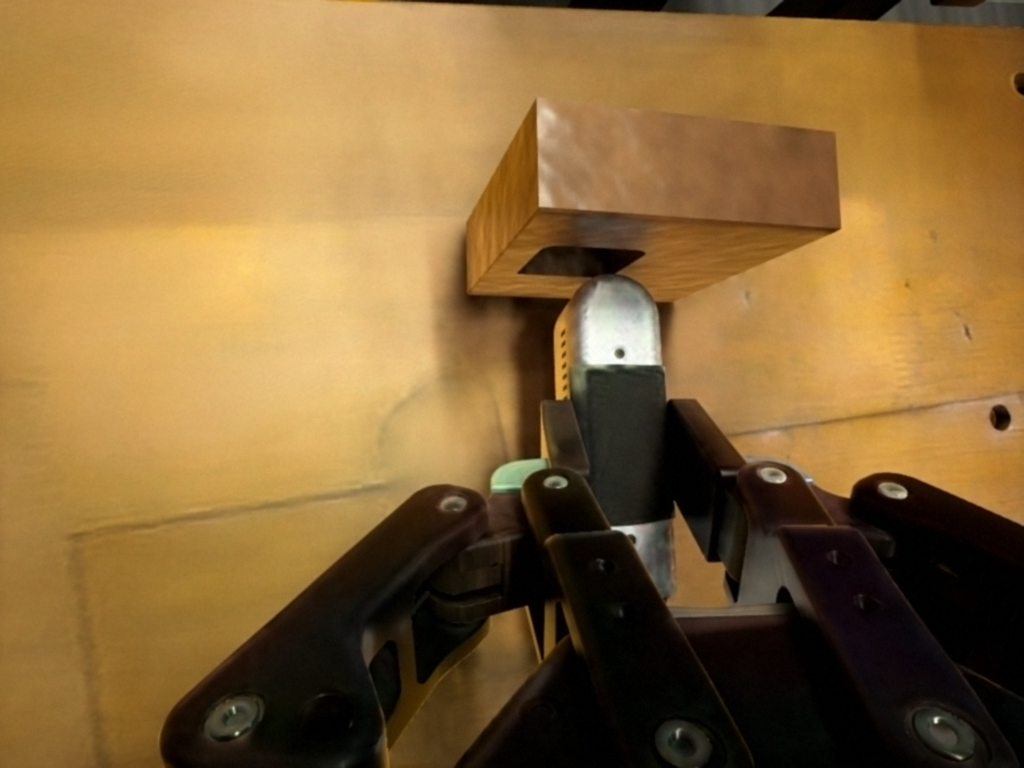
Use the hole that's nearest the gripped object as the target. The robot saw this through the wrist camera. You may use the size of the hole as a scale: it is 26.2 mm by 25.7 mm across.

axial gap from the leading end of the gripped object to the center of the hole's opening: 2.1 mm
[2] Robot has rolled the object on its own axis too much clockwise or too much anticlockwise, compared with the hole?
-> anticlockwise
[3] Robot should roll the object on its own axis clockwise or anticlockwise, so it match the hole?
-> clockwise
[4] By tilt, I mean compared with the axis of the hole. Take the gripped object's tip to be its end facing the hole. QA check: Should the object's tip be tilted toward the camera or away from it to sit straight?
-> The tip should be tilted 5° toward the camera.
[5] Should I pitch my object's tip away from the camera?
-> No.
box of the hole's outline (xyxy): [515, 244, 652, 278]
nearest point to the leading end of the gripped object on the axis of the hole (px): (579, 271)
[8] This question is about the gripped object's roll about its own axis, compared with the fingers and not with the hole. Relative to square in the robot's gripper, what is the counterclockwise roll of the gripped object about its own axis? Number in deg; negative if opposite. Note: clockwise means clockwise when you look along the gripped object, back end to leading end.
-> -5
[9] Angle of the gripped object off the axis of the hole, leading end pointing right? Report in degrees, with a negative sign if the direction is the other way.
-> -1
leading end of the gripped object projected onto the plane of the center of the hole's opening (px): (602, 277)
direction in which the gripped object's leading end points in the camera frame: [-0.03, -0.98, 0.18]
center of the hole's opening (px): (579, 263)
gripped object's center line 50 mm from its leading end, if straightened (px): (608, 473)
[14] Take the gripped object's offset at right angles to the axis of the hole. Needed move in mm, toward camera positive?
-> 16.1 mm
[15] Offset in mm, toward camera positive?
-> -16.1 mm
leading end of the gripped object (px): (602, 285)
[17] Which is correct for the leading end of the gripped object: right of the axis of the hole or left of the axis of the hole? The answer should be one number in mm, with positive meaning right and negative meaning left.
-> 5.6
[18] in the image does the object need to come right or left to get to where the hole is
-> left
